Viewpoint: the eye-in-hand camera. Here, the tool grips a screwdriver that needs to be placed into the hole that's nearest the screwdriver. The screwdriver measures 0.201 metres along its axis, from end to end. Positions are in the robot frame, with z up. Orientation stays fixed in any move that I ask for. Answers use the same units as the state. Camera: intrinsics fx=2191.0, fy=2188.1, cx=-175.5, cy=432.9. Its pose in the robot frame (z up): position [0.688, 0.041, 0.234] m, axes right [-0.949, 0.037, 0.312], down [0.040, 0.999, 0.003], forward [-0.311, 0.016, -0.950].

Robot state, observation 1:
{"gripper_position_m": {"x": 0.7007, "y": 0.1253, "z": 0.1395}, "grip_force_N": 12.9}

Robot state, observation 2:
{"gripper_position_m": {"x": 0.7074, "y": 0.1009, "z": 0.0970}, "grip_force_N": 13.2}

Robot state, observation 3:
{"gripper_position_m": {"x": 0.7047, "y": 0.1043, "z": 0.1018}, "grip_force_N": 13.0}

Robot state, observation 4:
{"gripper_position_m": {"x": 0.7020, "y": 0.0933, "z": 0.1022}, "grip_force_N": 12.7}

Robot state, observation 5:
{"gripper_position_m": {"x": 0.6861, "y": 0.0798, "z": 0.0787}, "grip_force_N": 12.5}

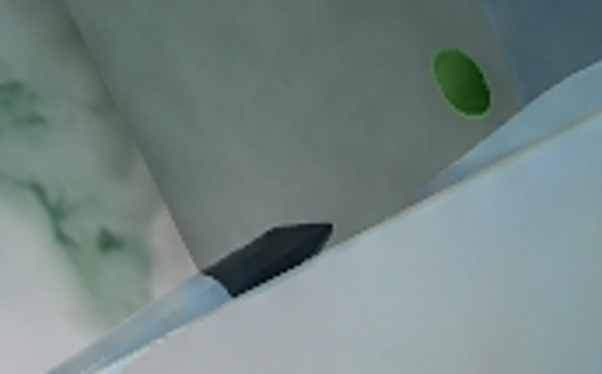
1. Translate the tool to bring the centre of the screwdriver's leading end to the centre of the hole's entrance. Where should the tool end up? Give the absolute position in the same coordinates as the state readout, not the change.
{"x": 0.6710, "y": 0.0667, "z": 0.0772}
